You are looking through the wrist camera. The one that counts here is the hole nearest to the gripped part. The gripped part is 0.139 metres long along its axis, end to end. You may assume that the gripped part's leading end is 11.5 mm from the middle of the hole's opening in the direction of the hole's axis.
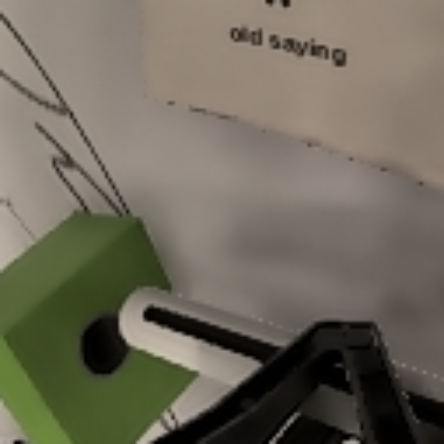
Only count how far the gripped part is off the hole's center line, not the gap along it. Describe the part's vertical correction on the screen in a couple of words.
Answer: Move it down
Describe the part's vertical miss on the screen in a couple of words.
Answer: Too far up
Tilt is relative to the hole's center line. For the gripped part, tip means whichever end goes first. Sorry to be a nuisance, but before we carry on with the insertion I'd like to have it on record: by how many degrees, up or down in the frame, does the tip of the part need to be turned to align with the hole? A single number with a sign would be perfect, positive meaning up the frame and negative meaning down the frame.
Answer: -4°
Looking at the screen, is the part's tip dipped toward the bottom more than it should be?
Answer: No
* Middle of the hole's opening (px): (105, 345)
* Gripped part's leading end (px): (140, 315)
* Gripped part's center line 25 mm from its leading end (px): (205, 338)
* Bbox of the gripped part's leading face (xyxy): [116, 285, 163, 345]
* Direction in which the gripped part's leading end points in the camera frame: [-0.74, -0.29, 0.60]
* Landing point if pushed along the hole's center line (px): (114, 310)
